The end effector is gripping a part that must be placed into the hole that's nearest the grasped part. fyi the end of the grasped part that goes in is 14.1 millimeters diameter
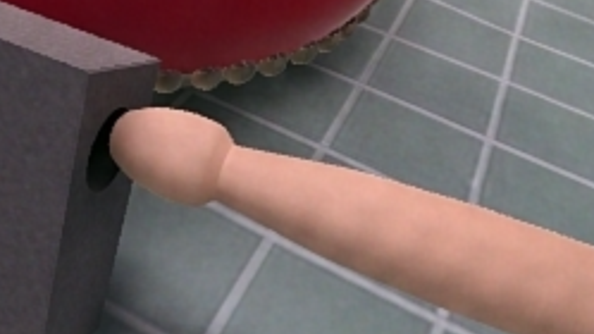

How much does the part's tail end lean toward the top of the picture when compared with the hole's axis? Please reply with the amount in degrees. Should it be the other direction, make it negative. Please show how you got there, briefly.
Leading end at (117, 133)
50 mm back along its center line: (424, 245)
If it were straight, that would be at (421, 251)
The difference has a component of 7.1 px toward the top of the picture
At about 6.82 px/mm, that's 7.1 / 6.82 = 1.0 mm
Its tail end leans asin(1.0 / 50) = 1° that way, so its leading end points toward the bottom of the picture
Final answer: 1

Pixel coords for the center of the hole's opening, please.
(110, 150)

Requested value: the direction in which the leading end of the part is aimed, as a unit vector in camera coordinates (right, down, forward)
[-0.93, -0.35, 0.12]

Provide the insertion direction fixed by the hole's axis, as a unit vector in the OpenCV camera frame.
[-0.92, -0.37, 0.12]

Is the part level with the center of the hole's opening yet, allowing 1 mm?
yes

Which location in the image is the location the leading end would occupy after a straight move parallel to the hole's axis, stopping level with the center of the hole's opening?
(113, 132)
